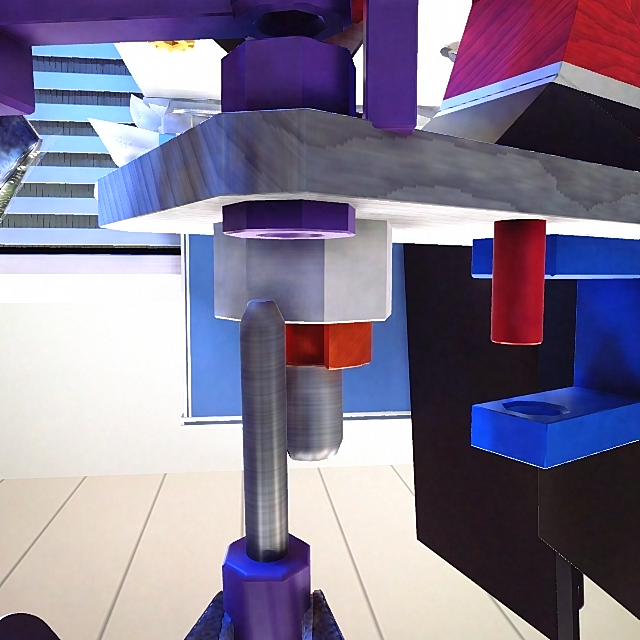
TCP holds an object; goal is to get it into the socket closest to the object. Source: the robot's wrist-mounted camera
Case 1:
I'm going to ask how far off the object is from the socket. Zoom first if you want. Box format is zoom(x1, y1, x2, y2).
zoom(100, 170, 470, 540)
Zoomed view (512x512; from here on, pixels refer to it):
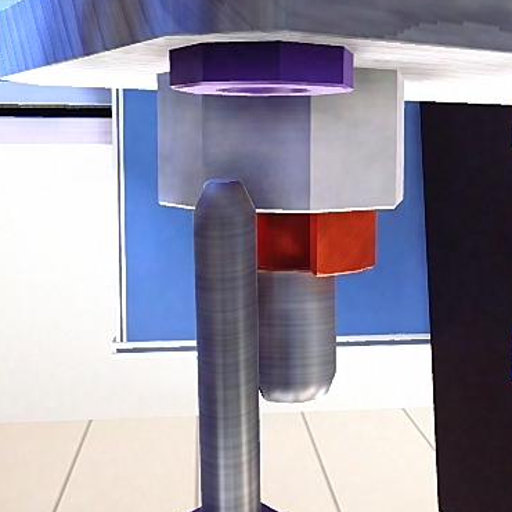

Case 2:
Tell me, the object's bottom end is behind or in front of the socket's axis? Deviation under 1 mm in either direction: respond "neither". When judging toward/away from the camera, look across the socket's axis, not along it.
Behind

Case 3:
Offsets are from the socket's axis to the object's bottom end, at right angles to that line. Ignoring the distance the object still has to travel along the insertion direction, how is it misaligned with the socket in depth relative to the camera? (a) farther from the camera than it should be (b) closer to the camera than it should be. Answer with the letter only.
a

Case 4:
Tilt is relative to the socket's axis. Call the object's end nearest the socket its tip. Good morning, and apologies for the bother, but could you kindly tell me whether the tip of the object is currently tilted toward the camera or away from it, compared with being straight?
Toward

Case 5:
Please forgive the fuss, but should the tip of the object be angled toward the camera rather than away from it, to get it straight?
No

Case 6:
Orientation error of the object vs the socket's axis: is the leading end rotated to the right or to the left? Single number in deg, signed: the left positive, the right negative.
+1

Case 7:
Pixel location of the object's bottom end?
(223, 180)

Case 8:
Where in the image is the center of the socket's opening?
(263, 90)

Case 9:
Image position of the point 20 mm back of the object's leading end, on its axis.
(227, 354)

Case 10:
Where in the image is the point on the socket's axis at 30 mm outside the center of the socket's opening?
(264, 370)

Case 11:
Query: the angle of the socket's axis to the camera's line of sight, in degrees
86 degrees

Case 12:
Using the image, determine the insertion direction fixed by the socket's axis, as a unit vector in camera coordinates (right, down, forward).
[0.00, -1.00, -0.08]

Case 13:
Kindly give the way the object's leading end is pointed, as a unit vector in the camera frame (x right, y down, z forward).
[0.00, -0.99, -0.17]

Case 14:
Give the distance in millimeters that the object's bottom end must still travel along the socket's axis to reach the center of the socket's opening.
10 mm

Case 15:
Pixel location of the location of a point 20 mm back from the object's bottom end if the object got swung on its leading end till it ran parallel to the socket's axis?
(225, 359)

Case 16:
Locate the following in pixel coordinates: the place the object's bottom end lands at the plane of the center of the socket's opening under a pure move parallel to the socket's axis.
(223, 92)

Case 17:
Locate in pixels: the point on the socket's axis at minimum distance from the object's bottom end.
(263, 181)
